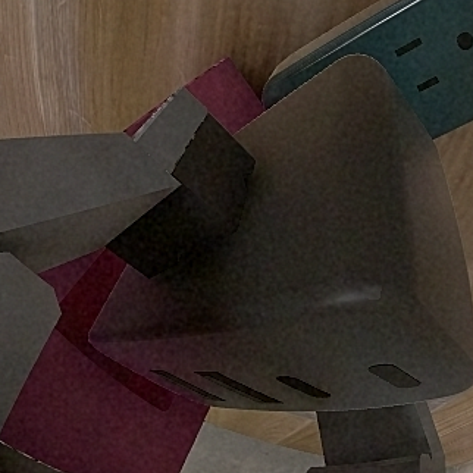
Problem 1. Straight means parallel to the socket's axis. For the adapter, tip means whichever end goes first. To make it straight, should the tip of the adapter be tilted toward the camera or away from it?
The tip should be tilted 5.4° toward the camera.
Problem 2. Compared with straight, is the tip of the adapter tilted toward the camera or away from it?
The tip is tilted 5.4° away from the camera.
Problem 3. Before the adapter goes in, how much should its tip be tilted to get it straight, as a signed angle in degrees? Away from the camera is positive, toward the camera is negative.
-5.4°
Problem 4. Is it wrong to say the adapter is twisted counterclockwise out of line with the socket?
No
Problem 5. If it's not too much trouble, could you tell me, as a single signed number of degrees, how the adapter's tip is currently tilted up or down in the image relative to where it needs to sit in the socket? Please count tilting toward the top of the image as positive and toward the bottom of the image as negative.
-3.7°
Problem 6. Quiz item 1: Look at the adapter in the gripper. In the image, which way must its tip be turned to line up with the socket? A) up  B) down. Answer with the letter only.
A
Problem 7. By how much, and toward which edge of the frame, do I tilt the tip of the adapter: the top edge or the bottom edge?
3.7° toward the top edge
